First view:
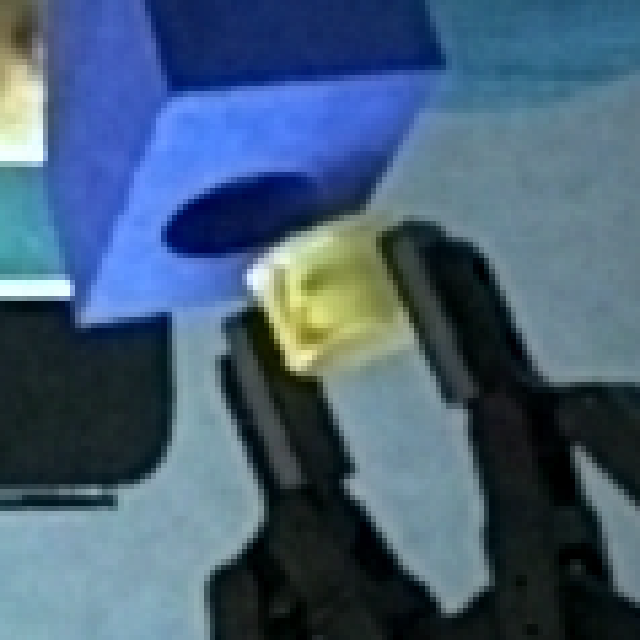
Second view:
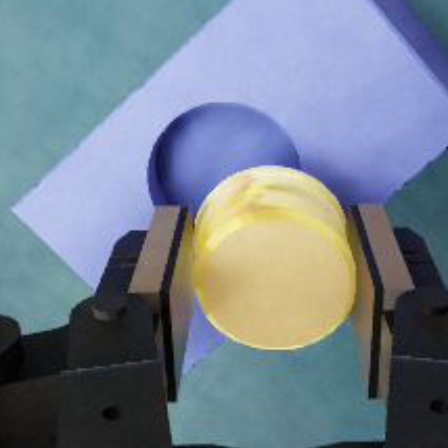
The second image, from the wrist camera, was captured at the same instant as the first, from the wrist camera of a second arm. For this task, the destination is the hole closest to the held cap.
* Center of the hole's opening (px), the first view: (242, 216)
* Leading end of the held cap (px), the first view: (323, 246)
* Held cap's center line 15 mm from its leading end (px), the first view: (350, 313)
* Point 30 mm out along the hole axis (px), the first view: (282, 350)
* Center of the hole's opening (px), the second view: (224, 178)
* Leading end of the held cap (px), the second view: (270, 235)
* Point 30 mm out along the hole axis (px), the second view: (217, 210)
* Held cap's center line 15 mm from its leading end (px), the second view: (272, 267)
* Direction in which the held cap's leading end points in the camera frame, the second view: [-0.04, -0.40, 0.92]
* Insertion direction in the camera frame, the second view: [-0.03, -0.24, 0.97]
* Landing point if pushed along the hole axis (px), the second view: (270, 225)
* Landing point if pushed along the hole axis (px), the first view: (311, 207)

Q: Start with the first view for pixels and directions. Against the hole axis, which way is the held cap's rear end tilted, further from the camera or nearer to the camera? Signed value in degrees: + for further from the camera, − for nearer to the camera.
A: 8

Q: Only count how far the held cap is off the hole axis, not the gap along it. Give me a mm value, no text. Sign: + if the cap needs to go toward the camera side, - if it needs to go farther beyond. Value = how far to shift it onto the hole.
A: 5.6

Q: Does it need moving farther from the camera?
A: No.

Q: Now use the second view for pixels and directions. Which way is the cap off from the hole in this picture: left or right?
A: right

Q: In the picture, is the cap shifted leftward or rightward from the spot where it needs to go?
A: It's shifted rightward.
